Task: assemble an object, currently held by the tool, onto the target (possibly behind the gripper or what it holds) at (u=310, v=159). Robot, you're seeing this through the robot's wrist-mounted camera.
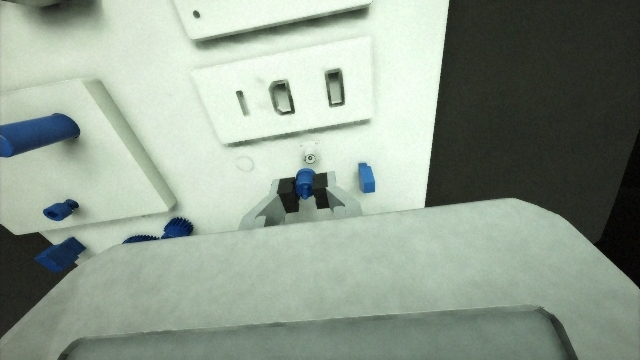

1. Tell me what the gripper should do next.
Tilt the object's back end 8.5° nearer to the camera, pivoting on its leading end. Shift the object 2.3 mm to the right and 6.1 mm nearer to the camera. Then push it straight on.
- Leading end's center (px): (306,176)
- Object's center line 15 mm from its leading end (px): (305,190)
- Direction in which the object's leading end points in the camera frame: [-0.01, -0.62, 0.78]
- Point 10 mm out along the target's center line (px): (310,164)
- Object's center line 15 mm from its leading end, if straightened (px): (305,187)
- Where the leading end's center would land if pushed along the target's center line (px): (306,166)
